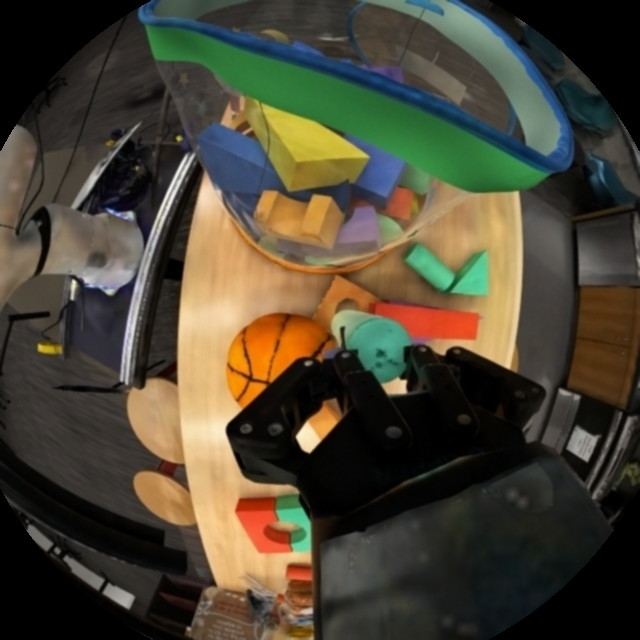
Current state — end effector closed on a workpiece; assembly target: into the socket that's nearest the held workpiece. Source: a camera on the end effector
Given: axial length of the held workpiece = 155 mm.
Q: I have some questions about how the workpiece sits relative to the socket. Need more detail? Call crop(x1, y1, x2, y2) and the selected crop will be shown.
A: crop(310, 270, 410, 370)
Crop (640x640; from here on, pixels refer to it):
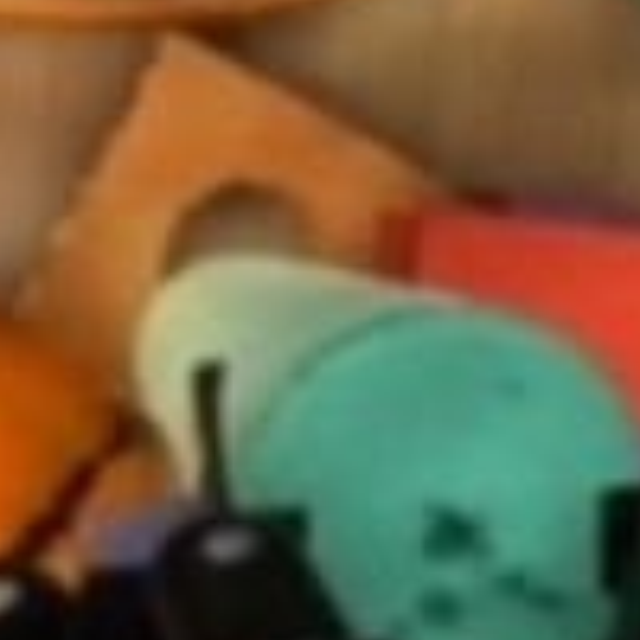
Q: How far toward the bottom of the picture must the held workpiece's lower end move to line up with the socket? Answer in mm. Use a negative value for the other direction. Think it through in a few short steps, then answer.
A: Leading end at [238, 356], socket at [250, 272]
Gap along the axis ≈ 48.4 mm
Pushed straight in, it lands at [202, 333]
Its miss has a component of 60.5 px toward the bottom of the picture
Scale that way ≈ 4.75 px/mm
Offset = 60.5 / 4.75 = 12.7 mm
So: -12.7
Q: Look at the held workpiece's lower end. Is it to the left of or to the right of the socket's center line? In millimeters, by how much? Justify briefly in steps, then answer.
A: Leading end at [238, 356], socket at [250, 272]
Gap along the axis ≈ 48.4 mm
Pushed straight in, it lands at [202, 333]
Its miss has a component of 48.4 px left
Scale that way ≈ 4.7 px/mm
Offset = 48.4 / 4.7 = 10.3 mm
So: Left, 10.3 mm
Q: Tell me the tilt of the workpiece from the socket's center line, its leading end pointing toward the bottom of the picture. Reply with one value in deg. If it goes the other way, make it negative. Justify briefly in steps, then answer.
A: Leading end at [238, 356]
50 mm back along its center line: [277, 385]
If it were straight, that would be at [291, 391]
The difference has a component of 5.7 px toward the top of the picture
At about 6.66 px/mm, that's 5.7 / 6.66 = 0.9 mm
Its rear end leans asin(0.9 / 50) = 1° that way, so its leading end points toward the bottom of the picture
So: 1
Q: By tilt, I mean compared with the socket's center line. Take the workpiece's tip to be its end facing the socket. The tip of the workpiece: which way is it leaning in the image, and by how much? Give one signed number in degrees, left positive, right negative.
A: -2°
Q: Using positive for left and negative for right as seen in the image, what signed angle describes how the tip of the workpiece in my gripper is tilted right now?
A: -2°
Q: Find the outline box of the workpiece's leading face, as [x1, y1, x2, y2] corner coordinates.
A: [136, 254, 338, 458]
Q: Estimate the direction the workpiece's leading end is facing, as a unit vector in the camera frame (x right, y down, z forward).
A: [-0.01, -0.06, 1.00]
